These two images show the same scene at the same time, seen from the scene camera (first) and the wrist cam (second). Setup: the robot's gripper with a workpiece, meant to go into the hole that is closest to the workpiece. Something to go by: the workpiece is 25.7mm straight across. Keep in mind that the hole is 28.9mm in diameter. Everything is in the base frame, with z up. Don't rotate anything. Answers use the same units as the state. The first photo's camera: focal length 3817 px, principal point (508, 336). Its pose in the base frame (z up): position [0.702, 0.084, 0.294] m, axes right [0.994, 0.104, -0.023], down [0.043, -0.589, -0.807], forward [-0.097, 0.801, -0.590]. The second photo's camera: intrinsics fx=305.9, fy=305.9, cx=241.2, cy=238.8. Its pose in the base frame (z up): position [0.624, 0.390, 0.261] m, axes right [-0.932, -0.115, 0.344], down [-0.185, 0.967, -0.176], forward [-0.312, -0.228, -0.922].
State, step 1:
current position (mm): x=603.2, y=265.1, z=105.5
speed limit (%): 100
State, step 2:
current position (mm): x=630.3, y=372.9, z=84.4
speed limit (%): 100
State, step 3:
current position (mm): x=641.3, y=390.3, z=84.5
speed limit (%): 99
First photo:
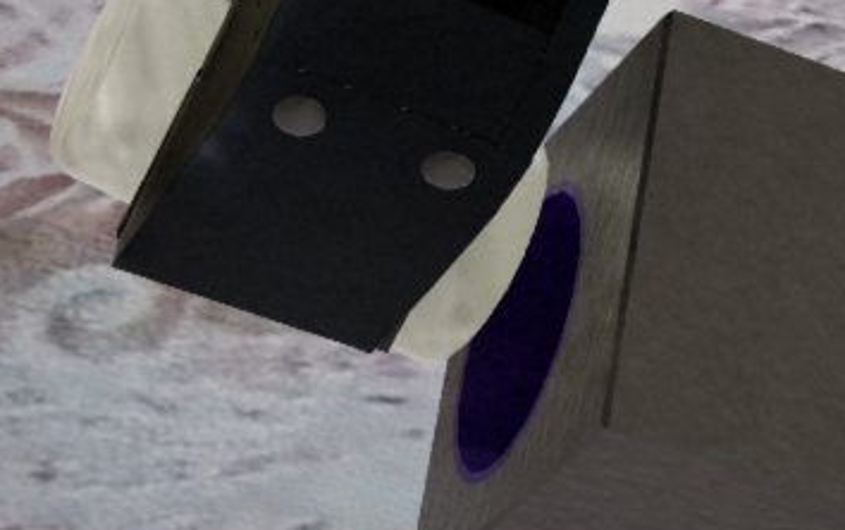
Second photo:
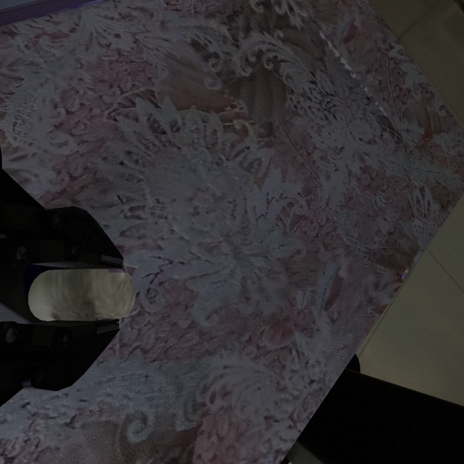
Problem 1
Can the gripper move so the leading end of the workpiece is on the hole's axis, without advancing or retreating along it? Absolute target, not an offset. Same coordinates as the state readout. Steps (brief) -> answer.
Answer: Now at x=641.3, y=390.3, z=84.5
Move by x=0.3, y=-8.7, z=-2.2
x: 641.3 + 0.3 = 641.6
y: 390.3 - 8.7 = 381.6
z: 84.5 - 2.2 = 82.3
=> x=641.6, y=381.6, z=82.3
